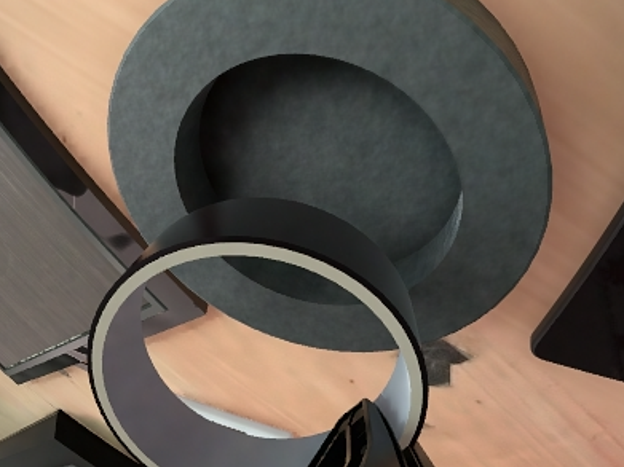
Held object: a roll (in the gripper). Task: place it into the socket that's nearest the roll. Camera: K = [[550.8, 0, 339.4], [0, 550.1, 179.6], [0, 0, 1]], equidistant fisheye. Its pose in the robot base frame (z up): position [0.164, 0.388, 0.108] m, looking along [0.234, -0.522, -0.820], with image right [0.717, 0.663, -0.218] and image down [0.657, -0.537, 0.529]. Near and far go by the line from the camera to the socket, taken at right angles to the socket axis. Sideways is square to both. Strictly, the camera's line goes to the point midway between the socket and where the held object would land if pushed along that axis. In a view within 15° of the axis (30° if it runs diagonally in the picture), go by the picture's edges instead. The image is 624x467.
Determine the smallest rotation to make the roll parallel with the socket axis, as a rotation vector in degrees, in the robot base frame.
[21, 5, 0]
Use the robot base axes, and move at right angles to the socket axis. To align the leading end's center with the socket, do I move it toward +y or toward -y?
+y
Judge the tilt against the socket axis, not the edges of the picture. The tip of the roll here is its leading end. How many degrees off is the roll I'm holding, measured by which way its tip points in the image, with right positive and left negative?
-3.7°
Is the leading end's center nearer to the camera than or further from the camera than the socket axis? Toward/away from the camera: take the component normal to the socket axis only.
further
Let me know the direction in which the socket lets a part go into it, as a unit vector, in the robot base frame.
[0.00, 0.00, -1.00]
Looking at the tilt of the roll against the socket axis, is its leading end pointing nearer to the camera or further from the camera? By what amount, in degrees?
further, 21.6 deg
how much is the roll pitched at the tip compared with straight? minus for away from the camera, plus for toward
-21.6°
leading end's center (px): [267, 338]
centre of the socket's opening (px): [309, 197]
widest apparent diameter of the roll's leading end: 291 px
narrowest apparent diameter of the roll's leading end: 246 px
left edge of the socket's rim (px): [176, 137]
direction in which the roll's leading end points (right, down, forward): [0.02, -0.24, 0.97]
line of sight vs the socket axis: 37.8 deg
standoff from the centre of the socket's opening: 27.2 mm
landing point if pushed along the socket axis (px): [293, 276]
